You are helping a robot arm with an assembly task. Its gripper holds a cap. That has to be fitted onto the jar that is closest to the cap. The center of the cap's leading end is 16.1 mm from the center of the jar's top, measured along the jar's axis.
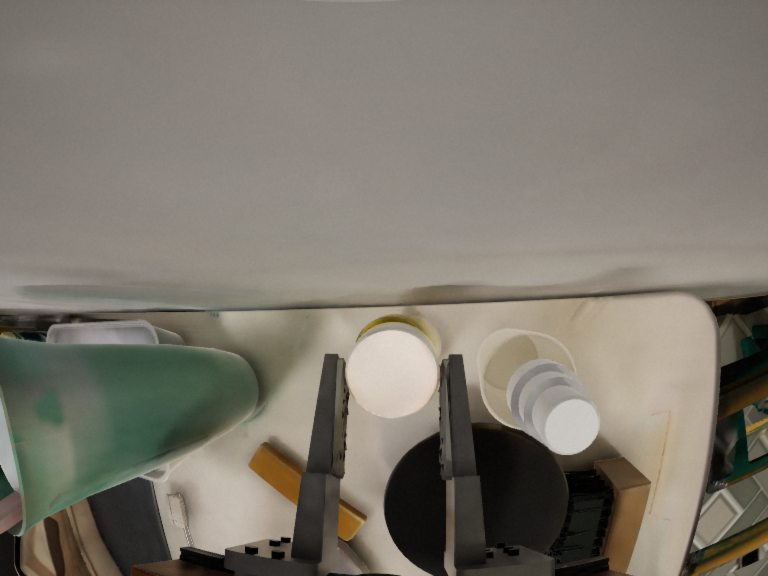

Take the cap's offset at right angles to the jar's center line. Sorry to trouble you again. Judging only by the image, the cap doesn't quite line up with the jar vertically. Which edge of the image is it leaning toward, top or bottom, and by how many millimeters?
Bottom, 1.8 mm

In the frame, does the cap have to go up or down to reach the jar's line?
It has to go up in the frame.

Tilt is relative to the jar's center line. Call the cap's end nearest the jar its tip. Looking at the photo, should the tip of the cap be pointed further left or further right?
It should be pointed further right.

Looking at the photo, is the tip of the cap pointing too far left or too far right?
It's pointing too far left.

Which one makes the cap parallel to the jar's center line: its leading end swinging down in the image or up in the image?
down

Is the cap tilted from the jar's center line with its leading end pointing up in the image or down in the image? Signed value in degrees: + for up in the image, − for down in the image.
+6

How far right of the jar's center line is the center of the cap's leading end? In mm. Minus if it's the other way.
+7.4

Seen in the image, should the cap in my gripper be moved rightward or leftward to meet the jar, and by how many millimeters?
Leftward, 7.4 mm

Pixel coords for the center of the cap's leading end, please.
(394, 365)

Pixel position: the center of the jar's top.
(384, 356)

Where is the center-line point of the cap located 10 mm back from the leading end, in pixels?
(392, 372)

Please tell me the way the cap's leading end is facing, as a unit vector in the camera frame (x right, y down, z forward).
[0.07, -0.02, 1.00]

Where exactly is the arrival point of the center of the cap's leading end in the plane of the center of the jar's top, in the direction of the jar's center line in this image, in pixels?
(402, 360)

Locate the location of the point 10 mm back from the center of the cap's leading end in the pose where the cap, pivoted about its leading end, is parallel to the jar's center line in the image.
(388, 368)
